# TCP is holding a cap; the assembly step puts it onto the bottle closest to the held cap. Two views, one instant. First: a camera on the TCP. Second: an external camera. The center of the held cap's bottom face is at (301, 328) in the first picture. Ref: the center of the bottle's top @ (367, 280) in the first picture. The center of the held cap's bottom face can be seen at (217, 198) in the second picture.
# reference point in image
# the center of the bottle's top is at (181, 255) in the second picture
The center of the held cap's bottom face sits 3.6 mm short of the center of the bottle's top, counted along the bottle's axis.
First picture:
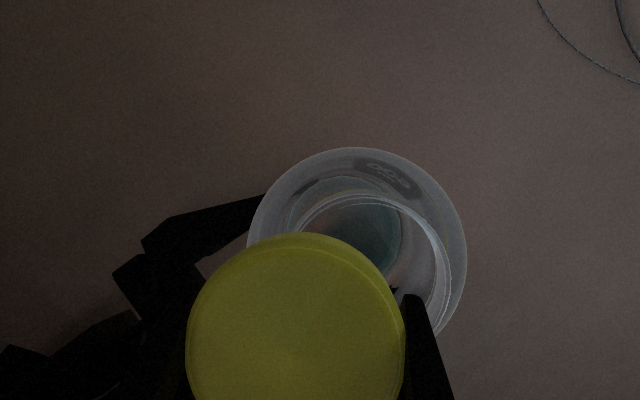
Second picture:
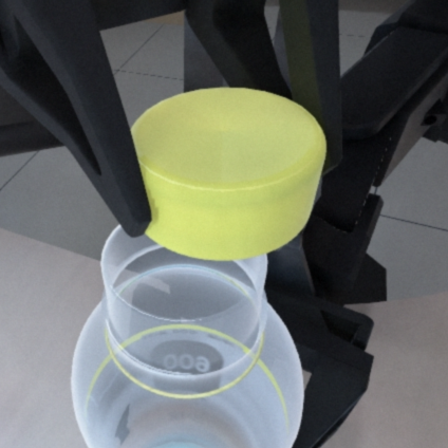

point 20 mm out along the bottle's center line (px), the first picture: (373, 296)
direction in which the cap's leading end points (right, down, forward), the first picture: [0.04, -0.02, 1.00]
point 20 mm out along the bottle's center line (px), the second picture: (182, 187)
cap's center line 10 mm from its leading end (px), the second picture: (219, 163)
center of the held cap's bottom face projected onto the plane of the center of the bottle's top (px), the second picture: (216, 209)
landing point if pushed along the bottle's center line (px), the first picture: (302, 324)
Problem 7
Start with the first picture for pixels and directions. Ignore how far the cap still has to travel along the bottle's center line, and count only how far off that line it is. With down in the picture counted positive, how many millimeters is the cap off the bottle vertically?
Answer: 9.8 mm
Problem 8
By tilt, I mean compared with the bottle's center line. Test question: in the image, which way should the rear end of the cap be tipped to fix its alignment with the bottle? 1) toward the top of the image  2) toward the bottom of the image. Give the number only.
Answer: 1
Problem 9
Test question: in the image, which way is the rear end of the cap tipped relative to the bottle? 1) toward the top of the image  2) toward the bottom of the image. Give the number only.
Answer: 2
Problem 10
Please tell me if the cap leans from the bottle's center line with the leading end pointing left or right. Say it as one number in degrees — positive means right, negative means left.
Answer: 1
